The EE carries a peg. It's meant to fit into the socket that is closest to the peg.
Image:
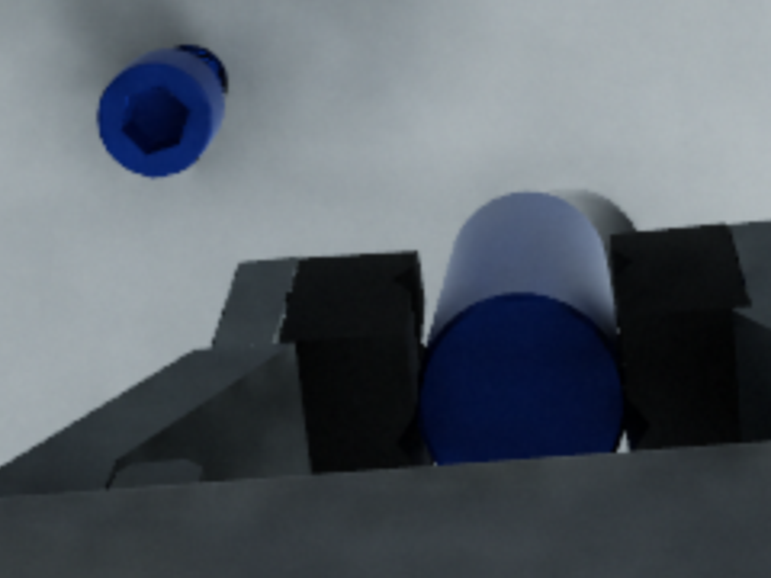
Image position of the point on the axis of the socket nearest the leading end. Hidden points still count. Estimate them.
(575, 345)

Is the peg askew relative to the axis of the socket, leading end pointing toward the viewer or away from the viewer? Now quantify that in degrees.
Away, 7 degrees

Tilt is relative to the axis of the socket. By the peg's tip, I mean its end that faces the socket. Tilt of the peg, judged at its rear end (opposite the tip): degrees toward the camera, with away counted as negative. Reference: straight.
7°

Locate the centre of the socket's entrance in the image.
(569, 260)

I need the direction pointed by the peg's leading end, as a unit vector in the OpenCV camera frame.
[0.04, 0.03, 1.00]

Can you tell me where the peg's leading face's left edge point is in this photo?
(449, 271)

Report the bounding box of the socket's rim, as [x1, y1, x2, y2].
[496, 189, 641, 331]

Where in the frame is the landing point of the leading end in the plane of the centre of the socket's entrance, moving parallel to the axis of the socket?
(528, 194)

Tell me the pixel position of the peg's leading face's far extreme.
(531, 348)

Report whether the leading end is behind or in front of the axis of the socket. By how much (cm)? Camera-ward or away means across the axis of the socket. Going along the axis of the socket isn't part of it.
In front, 0.8 cm

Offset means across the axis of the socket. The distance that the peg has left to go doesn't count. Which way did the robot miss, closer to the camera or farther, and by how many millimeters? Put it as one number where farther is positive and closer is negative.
-8 mm

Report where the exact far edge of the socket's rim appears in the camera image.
(571, 331)

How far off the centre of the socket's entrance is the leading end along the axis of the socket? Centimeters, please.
2.7 cm

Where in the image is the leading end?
(528, 269)

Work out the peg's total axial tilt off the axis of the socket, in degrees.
7 degrees
